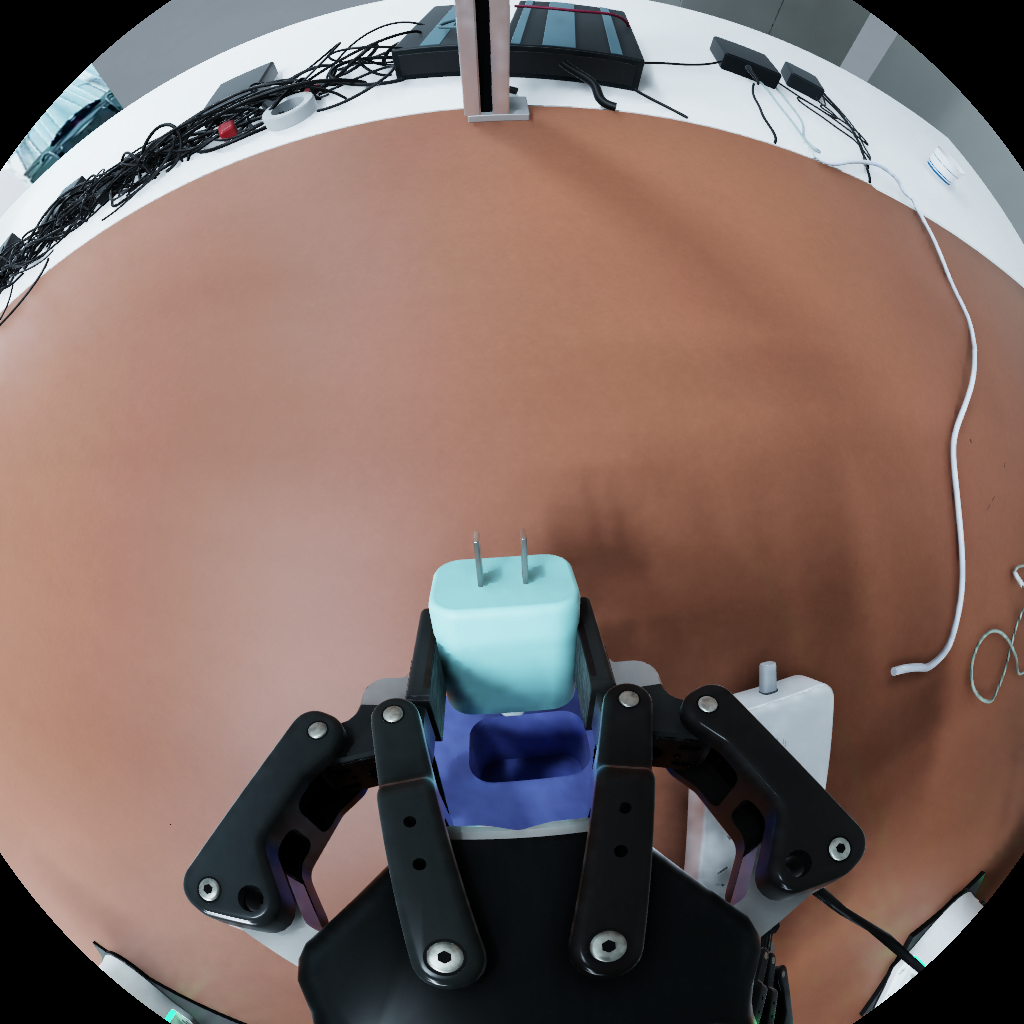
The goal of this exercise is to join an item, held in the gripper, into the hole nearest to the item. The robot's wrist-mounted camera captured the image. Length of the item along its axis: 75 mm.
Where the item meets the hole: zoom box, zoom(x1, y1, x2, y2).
zoom(330, 440, 740, 850)
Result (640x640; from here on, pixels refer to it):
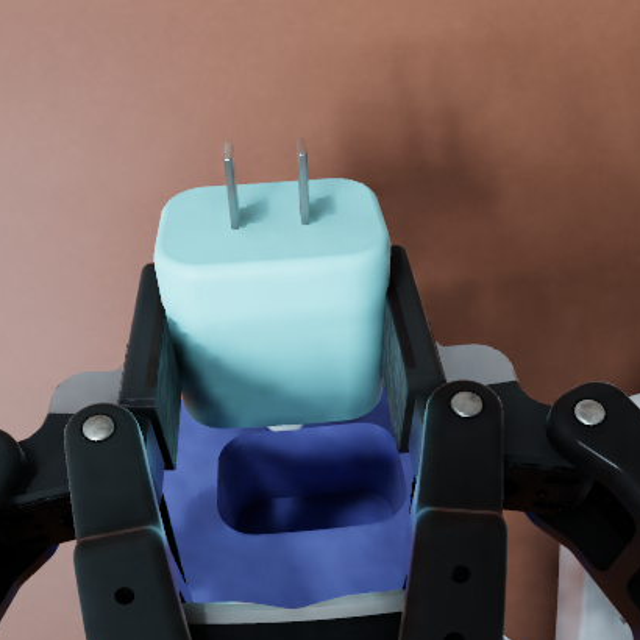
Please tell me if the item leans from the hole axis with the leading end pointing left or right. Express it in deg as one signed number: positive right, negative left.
-1
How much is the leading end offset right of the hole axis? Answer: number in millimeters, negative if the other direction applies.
-4
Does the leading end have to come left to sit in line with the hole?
No
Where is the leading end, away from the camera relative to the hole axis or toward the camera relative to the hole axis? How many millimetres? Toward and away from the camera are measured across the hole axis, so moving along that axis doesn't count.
9 mm away
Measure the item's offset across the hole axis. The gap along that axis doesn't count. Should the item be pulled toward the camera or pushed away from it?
pulled
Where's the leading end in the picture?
(285, 424)
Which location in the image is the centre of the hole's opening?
(309, 476)
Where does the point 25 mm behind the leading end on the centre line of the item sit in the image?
(280, 352)
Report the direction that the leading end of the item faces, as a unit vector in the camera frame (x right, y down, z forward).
[0.05, 0.91, 0.41]
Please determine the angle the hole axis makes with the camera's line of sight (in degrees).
34
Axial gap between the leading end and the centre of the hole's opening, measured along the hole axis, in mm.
10 mm
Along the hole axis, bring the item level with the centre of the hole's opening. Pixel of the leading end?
(288, 448)
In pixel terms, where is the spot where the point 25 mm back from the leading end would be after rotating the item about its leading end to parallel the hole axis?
(277, 352)
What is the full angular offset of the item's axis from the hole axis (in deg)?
1
